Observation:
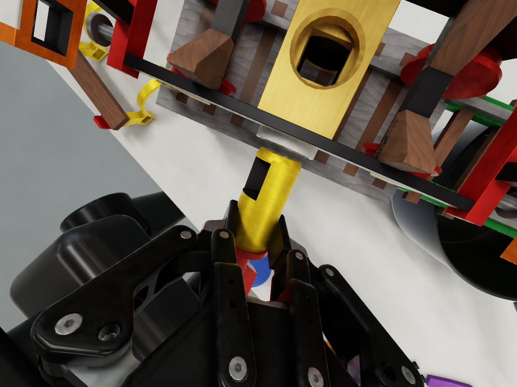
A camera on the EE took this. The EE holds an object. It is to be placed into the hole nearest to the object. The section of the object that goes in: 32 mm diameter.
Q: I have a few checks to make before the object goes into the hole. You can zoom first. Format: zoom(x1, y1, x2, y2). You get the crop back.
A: zoom(180, 90, 390, 300)
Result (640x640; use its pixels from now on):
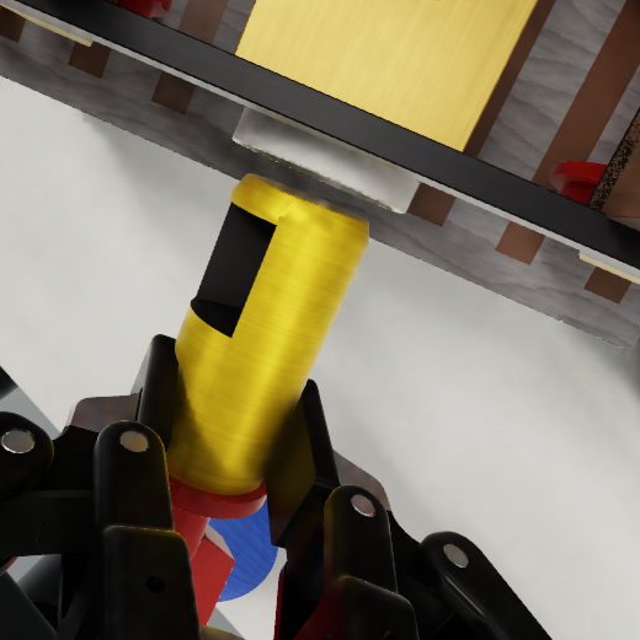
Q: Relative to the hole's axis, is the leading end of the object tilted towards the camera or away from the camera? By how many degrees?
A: Towards, 2°
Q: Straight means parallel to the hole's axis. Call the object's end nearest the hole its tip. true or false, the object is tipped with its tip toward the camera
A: true
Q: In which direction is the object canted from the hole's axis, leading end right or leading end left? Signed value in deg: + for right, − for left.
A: -2
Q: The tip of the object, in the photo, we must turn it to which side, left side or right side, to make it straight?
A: right
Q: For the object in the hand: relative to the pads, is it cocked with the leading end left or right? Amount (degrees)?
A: 0°
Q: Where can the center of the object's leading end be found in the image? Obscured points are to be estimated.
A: (308, 197)
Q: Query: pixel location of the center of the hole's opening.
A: (318, 175)
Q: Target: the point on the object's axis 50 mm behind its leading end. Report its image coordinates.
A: (227, 394)
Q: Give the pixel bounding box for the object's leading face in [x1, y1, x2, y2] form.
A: [245, 171, 371, 223]
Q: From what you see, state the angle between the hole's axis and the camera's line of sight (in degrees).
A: 89°
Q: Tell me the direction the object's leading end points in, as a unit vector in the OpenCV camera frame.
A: [0.36, -0.89, -0.27]
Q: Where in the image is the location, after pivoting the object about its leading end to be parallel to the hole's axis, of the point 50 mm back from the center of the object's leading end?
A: (220, 394)
